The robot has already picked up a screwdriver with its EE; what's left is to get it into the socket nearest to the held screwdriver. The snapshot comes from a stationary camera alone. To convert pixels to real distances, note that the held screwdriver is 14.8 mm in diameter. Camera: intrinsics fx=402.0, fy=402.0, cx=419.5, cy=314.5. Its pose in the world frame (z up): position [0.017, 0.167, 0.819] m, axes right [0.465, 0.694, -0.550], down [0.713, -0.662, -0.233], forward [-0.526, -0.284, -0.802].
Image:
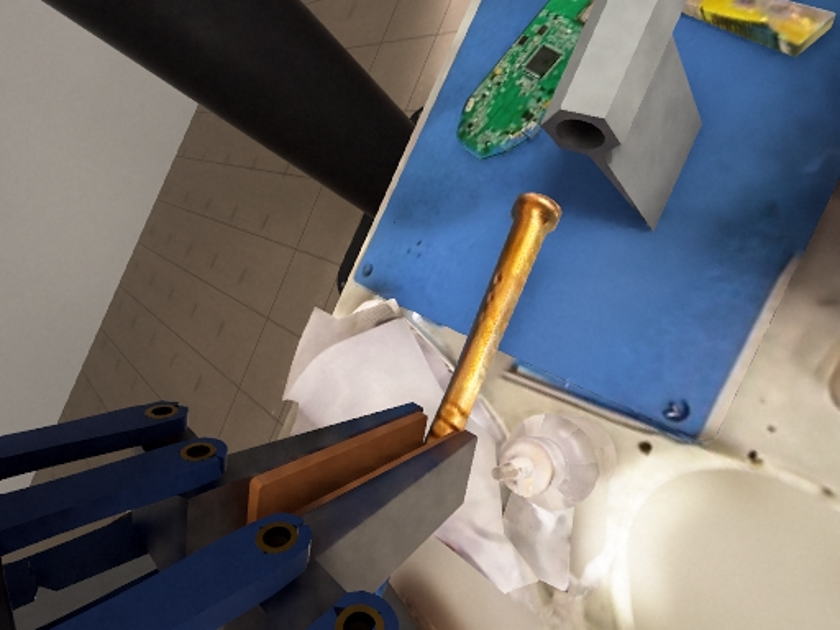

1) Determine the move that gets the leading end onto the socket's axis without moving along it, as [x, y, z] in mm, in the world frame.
[2.2, 1.1, -1.4]
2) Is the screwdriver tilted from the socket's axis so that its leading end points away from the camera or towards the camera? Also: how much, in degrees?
away, 5 deg
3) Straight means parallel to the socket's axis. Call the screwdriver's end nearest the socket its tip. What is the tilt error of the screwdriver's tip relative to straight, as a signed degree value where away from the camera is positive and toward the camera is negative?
+5°
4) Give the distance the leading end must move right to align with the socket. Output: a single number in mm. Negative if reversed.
3
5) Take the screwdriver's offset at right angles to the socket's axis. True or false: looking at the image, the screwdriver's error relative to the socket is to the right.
False
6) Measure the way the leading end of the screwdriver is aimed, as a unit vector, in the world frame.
[-0.52, 0.85, -0.07]
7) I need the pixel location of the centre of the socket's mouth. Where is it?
(579, 134)
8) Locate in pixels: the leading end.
(539, 202)
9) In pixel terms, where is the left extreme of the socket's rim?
(555, 126)
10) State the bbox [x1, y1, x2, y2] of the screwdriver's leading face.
[517, 189, 563, 214]
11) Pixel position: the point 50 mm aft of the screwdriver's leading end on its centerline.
(479, 349)
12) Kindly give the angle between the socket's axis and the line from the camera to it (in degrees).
61 deg
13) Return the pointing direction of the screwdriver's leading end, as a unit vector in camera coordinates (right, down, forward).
[0.39, -0.92, 0.09]
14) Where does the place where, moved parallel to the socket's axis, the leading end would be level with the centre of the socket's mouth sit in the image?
(571, 131)
